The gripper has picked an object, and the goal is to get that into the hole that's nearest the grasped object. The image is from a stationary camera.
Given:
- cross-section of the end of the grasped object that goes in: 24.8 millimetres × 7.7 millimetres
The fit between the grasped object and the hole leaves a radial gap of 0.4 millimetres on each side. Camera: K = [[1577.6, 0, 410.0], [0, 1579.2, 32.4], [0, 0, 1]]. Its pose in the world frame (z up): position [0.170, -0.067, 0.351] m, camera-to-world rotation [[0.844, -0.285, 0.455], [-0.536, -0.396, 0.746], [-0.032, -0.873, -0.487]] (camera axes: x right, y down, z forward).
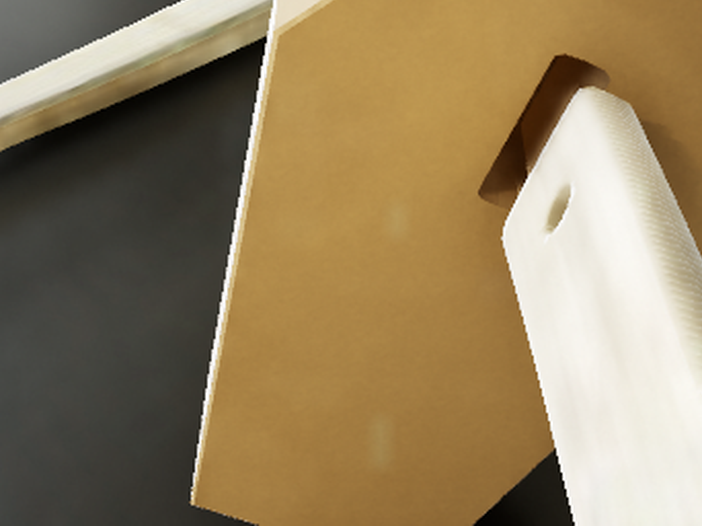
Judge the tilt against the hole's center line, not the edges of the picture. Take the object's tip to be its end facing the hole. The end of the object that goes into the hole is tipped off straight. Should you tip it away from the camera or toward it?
toward

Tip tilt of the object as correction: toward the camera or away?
As correction, the tip should be tilted 11° toward the camera.

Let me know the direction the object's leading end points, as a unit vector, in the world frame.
[0.50, 0.85, -0.19]

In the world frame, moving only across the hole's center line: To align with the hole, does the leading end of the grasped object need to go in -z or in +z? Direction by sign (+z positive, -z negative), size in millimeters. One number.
-0.8

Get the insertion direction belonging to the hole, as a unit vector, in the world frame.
[0.52, 0.85, 0.00]

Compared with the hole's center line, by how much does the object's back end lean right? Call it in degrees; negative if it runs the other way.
3

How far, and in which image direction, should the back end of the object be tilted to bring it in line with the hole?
3° to the left
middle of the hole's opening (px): [542, 136]
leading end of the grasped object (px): [562, 164]
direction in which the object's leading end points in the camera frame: [-0.03, -0.31, 0.95]
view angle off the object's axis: 24°
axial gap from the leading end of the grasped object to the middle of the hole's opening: 8.1 mm
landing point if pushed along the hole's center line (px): [556, 131]
